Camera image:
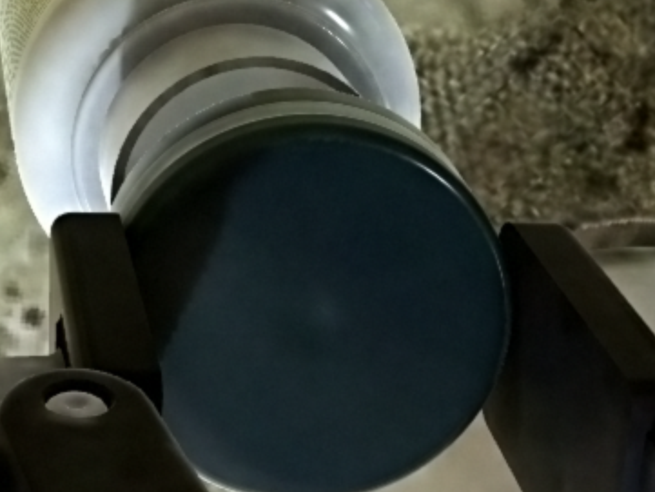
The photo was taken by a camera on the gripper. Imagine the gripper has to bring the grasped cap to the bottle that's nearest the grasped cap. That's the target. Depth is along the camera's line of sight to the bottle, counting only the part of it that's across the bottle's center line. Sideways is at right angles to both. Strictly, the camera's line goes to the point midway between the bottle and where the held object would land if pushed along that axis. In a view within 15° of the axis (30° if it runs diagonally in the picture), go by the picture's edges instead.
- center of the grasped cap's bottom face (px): (289, 269)
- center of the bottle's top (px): (254, 195)
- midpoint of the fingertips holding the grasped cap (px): (294, 303)
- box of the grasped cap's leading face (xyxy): [97, 86, 482, 443]
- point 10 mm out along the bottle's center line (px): (272, 229)
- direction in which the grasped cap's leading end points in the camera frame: [0.01, -0.23, 0.97]

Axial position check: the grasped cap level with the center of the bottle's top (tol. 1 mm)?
no
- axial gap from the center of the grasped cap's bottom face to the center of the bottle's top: 9 mm
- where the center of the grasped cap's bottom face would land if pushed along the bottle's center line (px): (272, 237)
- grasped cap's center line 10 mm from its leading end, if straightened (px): (310, 309)

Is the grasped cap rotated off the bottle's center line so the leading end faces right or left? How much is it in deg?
right, 3.1 degrees

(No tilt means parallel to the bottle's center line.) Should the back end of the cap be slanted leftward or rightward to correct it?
It should be slanted rightward.

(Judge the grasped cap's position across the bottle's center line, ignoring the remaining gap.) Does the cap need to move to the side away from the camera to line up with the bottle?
No

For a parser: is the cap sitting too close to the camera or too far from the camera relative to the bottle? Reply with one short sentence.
It is too far from the camera.
